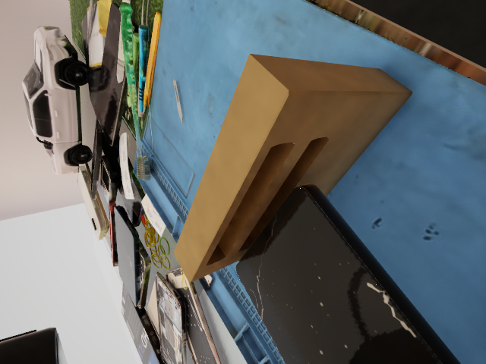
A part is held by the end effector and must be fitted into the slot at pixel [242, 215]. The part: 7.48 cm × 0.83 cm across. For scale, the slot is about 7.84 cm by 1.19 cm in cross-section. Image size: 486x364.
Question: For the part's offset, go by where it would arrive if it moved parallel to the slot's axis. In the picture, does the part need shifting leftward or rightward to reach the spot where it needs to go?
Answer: It needs shifting leftward.
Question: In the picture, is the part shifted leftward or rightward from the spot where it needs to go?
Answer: It's shifted rightward.
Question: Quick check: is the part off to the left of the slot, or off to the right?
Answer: It's off to the right.
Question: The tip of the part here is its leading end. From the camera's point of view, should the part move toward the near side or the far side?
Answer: Toward the near side.
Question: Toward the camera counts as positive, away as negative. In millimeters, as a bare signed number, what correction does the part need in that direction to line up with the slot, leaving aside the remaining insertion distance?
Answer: 23
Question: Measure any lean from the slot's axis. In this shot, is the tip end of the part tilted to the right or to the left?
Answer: It's tilted to the right.
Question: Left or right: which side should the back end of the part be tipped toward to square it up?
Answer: Right
